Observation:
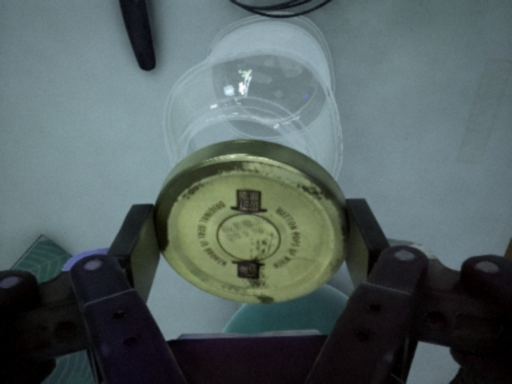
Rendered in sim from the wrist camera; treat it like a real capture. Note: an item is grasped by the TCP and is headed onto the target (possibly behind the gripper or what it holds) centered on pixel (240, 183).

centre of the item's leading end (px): (252, 221)
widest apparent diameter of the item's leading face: 192 px
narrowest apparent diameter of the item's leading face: 146 px
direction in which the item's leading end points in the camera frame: [0.10, -0.60, 0.80]
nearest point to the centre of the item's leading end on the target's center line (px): (231, 218)
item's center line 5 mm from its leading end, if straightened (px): (250, 228)
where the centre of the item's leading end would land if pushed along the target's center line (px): (259, 186)
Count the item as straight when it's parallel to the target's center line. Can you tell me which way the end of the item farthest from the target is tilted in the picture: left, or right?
Right
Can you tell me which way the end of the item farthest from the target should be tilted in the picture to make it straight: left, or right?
Left
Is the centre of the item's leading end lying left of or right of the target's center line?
right
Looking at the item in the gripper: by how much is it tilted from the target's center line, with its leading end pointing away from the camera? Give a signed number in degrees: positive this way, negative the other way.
-8
